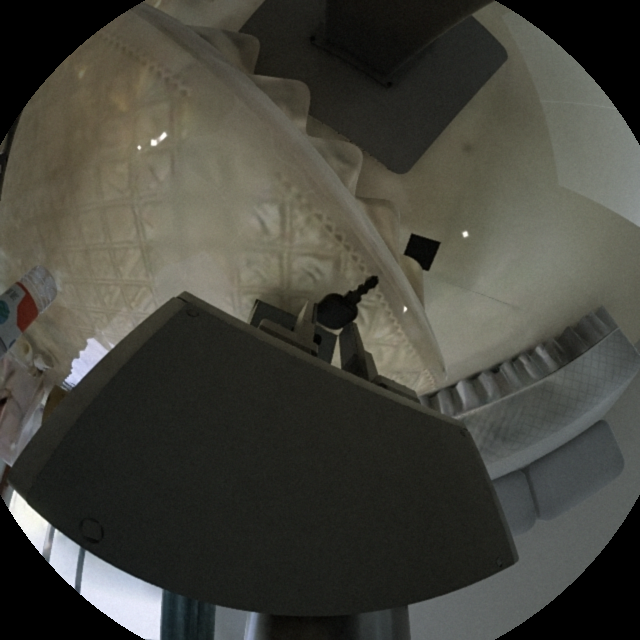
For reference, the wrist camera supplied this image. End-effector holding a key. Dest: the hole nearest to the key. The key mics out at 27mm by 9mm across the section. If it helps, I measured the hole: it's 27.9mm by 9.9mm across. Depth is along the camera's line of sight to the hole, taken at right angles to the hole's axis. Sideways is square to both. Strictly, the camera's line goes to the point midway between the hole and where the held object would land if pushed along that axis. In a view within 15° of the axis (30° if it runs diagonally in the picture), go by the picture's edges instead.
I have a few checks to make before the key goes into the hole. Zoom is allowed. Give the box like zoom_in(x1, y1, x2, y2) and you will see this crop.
zoom_in(250, 250, 380, 380)
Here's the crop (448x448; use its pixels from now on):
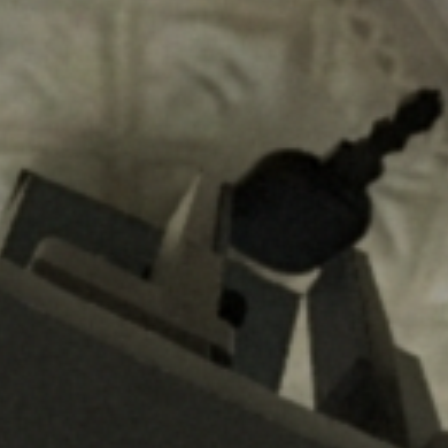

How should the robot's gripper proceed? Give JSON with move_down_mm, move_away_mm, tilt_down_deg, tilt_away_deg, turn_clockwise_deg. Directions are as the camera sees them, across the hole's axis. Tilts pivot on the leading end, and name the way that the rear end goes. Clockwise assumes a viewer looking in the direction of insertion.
{"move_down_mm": 2.7, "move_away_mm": -7.6, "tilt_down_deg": 4, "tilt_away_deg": -4, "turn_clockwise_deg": -7}

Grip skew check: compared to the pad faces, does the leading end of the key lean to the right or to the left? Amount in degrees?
Left, 3 degrees

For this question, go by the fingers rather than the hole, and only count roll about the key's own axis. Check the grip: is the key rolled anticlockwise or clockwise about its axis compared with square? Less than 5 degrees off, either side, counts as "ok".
ok

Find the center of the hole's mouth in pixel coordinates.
[195, 294]

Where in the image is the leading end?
[250, 247]

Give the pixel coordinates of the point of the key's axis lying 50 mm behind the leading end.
[378, 144]

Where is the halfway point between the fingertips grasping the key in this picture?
[269, 240]

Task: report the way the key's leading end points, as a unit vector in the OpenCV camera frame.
[-0.45, 0.37, 0.81]

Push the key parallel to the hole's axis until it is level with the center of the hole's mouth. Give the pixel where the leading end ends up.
[213, 270]

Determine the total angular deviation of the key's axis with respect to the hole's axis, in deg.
6 degrees
